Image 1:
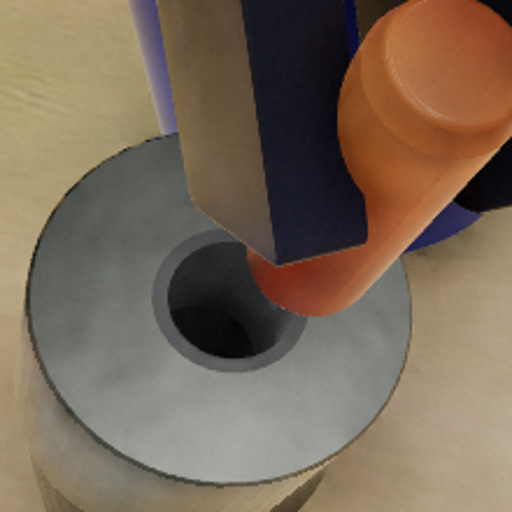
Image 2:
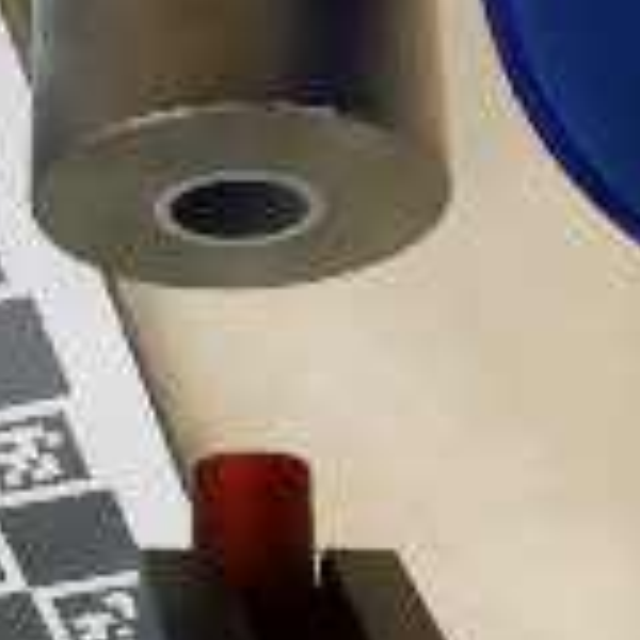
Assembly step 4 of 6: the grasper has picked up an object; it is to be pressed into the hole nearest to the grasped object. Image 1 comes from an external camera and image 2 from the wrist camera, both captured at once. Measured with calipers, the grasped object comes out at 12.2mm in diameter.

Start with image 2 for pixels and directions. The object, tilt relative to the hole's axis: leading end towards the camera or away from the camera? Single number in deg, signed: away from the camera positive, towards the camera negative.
-1.0
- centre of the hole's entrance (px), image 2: (238, 210)
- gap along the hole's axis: 25.7 mm
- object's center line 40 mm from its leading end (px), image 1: (446, 74)
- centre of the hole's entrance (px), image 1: (232, 299)
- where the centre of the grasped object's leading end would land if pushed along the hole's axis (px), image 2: (244, 230)
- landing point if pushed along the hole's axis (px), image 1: (257, 334)
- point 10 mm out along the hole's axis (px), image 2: (241, 301)
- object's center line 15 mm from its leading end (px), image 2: (254, 614)
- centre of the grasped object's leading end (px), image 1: (309, 258)
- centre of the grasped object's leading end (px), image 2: (250, 465)
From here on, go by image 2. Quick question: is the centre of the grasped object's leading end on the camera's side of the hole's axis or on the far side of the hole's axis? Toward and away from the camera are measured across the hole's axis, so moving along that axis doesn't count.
far side
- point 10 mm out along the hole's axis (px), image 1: (249, 270)
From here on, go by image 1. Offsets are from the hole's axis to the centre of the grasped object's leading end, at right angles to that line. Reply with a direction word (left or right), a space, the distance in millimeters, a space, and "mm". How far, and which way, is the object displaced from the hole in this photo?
right 3.2 mm
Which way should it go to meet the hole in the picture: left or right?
Left
